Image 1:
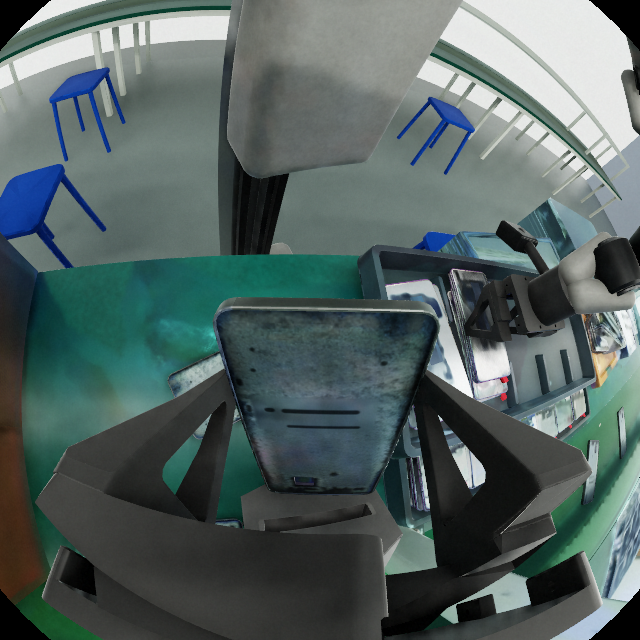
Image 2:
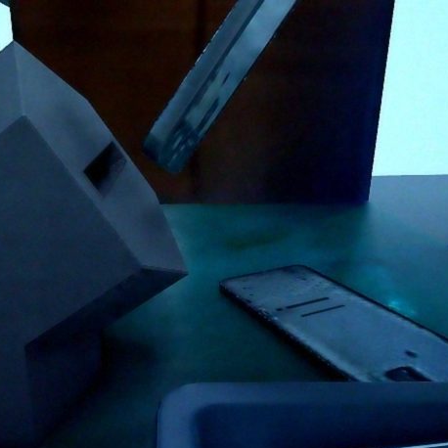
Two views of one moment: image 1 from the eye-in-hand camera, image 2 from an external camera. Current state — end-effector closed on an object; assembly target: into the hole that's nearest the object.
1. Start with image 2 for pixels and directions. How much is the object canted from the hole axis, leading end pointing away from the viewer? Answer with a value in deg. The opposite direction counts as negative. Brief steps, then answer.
If it were straight, the object would be seen about 83° from end-on
It's seen about 90° from end-on
Its back end leans 90 - 83 = 7° away from the viewer, so its leading end points toward the viewer
=> -7
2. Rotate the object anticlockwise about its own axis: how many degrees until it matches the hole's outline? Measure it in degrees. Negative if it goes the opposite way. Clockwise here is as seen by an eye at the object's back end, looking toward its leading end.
16
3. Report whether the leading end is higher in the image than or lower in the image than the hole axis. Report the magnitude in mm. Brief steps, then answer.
Leading end at (160, 166), hole at (108, 165)
Gap along the axis ≈ 18.9 mm
Pushed straight in, it lands at (125, 190)
Its miss has a component of 30.5 px toward the bottom of the picture
Scale that way ≈ 2.27 px/mm
Offset = 30.5 / 2.27 = 13.4 mm
=> lower, 13.4 mm
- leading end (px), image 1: (320, 491)
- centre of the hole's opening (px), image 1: (319, 519)
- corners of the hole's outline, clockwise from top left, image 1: (262, 519), (366, 503), (372, 514), (265, 533)
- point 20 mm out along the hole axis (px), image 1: (321, 503)
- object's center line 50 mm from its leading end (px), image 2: (227, 68)
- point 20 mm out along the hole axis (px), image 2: (144, 138)
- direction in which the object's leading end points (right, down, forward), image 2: [-0.57, 0.81, 0.12]
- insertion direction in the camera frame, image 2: [-0.81, 0.54, 0.21]
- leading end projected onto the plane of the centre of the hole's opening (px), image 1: (318, 505)
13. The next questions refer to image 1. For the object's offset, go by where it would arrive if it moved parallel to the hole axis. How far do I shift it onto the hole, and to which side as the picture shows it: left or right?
1.6 mm to the right
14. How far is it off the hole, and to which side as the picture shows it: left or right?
1.6 mm to the left
